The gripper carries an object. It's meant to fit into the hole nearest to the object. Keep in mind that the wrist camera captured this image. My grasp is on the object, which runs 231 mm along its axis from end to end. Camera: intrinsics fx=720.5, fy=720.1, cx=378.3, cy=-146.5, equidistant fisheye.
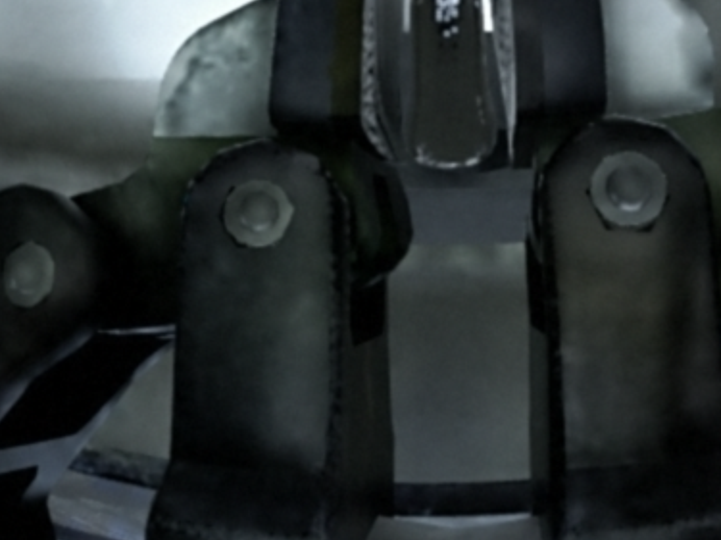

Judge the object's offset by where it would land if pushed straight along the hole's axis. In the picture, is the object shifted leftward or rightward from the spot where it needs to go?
It's shifted leftward.
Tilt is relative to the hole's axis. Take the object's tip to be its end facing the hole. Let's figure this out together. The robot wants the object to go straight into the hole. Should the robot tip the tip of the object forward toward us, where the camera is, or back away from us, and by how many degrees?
Forward toward us, 2 degrees.
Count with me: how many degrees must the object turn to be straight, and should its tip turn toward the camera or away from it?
2 degrees, toward the camera.
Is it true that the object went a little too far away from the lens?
No
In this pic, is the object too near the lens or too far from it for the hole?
Too near
